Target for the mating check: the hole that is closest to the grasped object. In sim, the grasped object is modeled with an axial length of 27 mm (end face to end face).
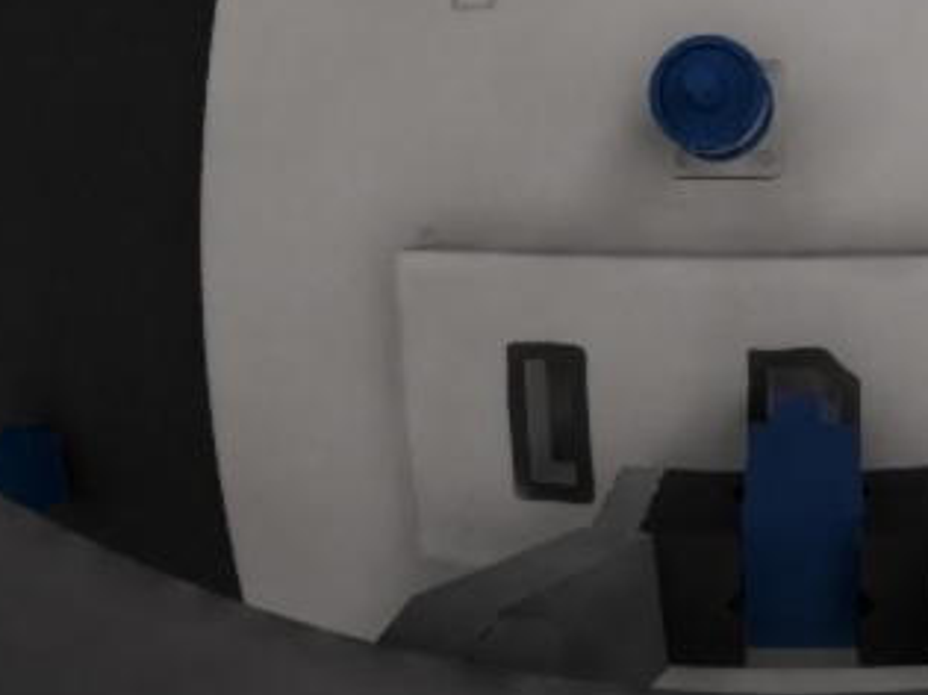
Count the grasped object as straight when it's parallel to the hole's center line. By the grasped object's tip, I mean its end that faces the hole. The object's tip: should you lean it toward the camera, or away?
away
